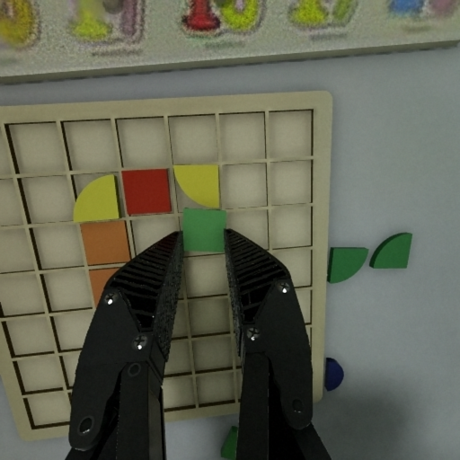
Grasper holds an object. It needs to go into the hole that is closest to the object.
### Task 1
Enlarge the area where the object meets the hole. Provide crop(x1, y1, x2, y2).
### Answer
crop(150, 170, 260, 280)
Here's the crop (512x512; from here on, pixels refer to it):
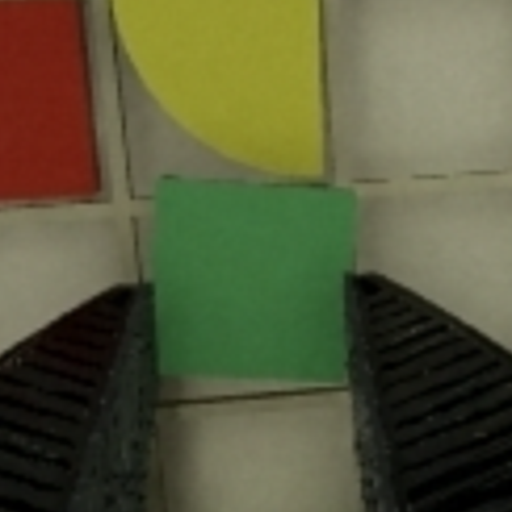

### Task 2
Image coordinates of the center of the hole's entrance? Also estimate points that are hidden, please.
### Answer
(243, 305)

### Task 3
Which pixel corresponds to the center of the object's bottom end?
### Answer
(254, 277)

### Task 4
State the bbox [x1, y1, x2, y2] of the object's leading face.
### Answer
[153, 175, 356, 375]

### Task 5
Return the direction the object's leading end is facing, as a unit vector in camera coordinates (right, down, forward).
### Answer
[-0.06, -0.16, 0.99]

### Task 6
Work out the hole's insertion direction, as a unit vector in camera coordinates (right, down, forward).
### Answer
[-0.08, -0.18, 0.98]

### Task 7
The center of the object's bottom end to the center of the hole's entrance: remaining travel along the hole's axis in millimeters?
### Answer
Can't tell exactly when looking along the axis: roughly 0 to 5 mm. A look from the side would settle it.

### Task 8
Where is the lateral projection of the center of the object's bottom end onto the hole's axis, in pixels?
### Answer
(242, 308)

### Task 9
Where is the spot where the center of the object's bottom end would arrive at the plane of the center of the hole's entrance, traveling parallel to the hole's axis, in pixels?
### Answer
(254, 275)

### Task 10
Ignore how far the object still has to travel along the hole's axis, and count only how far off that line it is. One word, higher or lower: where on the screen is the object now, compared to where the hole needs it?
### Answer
higher

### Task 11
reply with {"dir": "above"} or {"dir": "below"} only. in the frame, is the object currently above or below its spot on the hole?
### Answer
{"dir": "above"}

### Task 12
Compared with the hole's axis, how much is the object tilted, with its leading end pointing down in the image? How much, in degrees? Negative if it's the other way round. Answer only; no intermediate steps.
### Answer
+1

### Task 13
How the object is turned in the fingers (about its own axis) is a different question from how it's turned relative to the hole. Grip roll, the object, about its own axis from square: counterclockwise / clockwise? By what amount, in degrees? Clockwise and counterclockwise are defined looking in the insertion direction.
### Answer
6 degrees clockwise

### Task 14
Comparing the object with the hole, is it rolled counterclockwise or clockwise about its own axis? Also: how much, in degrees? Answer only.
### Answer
8 degrees clockwise

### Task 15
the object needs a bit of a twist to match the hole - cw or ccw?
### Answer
ccw
